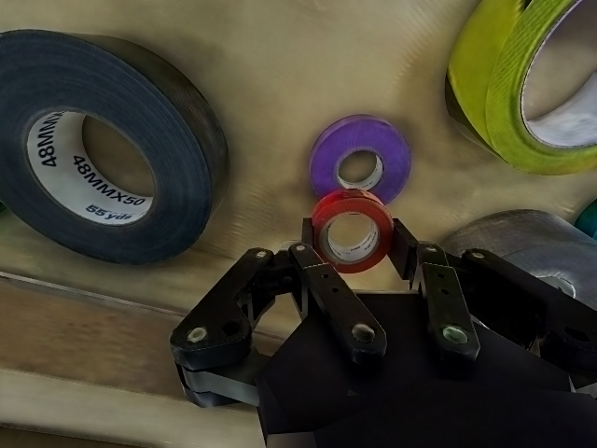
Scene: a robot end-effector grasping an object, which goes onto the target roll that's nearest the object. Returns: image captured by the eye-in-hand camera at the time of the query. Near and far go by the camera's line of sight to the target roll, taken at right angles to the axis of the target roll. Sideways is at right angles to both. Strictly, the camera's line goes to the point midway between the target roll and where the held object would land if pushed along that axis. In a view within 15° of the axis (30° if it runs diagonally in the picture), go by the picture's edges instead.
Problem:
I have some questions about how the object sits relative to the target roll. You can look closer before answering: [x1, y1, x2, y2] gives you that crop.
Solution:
[260, 80, 520, 340]
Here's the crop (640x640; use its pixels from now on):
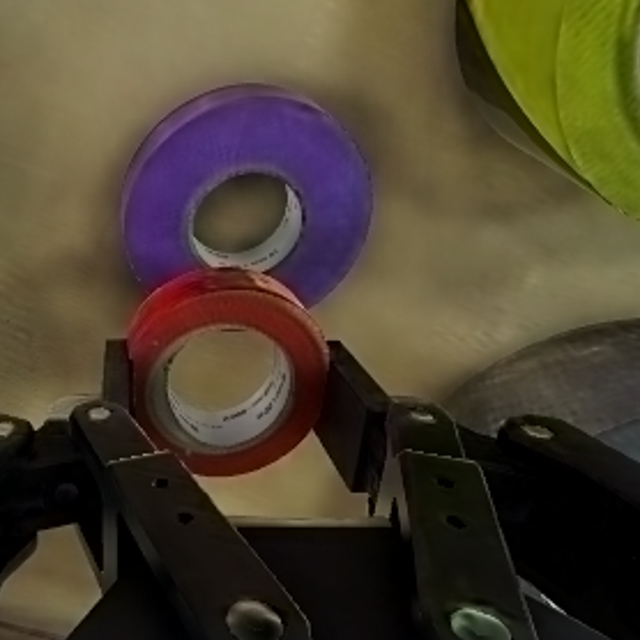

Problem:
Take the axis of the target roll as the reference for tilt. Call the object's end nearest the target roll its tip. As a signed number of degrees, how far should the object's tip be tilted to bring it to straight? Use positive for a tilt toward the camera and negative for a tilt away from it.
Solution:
+7°

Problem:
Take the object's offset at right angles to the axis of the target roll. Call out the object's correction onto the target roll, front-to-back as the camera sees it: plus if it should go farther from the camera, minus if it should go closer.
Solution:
-15.6 mm

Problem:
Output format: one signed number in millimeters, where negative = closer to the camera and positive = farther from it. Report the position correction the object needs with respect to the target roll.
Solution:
-15.6
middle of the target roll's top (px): [247, 227]
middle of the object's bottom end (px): [216, 359]
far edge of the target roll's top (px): [277, 326]
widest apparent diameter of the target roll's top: 258 px
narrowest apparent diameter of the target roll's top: 224 px
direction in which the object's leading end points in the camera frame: [0.02, -0.43, 0.90]
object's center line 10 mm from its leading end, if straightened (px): [221, 381]
